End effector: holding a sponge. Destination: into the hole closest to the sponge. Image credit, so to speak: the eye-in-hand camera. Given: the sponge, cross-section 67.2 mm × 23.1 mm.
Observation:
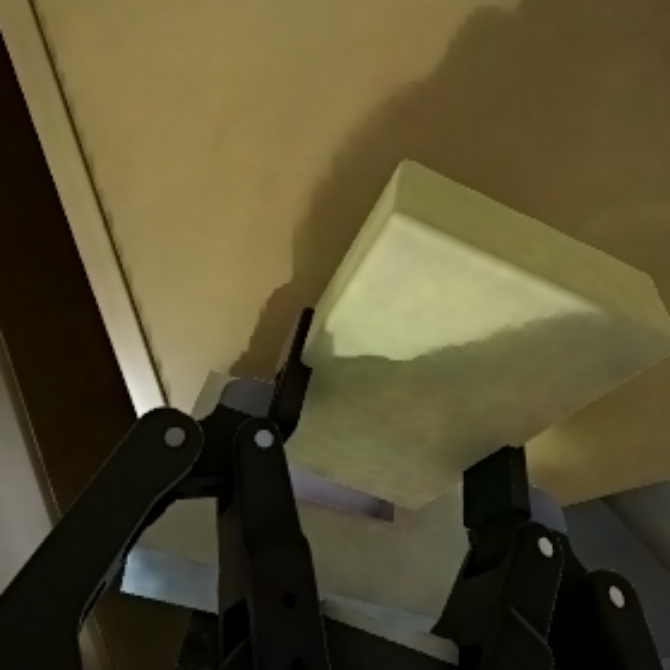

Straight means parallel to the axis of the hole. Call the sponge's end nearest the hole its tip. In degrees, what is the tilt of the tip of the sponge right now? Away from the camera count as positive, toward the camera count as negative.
+15°
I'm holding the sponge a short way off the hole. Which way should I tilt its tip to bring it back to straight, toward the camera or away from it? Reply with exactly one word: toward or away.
toward
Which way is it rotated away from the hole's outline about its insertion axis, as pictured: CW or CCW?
CW
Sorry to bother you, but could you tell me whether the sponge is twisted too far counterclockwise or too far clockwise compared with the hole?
Clockwise
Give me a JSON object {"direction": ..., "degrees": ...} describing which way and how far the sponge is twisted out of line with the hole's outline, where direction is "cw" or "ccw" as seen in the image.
{"direction": "cw", "degrees": 2}
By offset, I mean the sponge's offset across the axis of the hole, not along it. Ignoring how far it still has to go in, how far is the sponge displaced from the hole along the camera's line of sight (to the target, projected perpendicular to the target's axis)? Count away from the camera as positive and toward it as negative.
-14 mm
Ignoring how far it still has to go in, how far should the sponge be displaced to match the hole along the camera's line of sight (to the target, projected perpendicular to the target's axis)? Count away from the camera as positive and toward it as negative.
+14 mm
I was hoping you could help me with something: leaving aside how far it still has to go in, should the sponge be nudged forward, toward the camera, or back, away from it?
back
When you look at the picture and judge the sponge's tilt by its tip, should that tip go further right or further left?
The tip should go further right.
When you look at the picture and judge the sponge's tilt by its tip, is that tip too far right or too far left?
The tip is too far left.
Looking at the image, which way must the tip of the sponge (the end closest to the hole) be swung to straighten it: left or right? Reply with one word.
right
